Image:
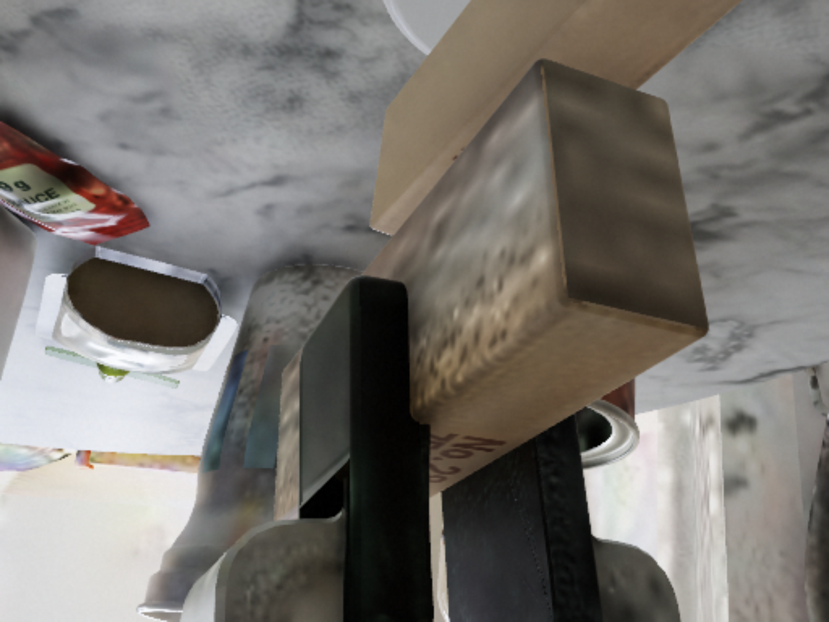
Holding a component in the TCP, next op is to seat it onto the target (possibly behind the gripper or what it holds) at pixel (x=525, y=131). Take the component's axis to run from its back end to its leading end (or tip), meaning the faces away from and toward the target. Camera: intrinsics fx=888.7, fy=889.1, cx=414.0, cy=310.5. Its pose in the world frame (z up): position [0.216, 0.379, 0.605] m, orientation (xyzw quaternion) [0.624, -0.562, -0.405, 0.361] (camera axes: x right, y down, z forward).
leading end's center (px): x=428, y=266
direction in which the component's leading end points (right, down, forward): [-0.01, -0.89, 0.46]
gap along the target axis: 21.7 mm
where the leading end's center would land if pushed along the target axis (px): x=443, y=124
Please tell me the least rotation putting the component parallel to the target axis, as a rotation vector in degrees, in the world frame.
[-6, -3, 0]
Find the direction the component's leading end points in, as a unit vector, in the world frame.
[-0.06, 0.11, -0.99]
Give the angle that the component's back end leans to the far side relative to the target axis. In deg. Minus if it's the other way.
-3
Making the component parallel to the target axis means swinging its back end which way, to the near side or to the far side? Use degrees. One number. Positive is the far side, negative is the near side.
3
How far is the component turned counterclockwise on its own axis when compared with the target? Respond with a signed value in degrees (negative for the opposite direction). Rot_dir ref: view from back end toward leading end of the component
1
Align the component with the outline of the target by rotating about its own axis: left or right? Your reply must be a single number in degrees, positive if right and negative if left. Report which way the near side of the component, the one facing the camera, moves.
1
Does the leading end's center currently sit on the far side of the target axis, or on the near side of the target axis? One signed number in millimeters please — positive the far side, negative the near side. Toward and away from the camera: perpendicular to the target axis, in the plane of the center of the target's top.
-0.5
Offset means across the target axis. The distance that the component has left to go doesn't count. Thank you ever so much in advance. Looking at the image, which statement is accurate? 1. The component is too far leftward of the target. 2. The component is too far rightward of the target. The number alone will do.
1
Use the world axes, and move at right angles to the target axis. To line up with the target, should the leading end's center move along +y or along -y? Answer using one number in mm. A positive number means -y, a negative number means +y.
11.0
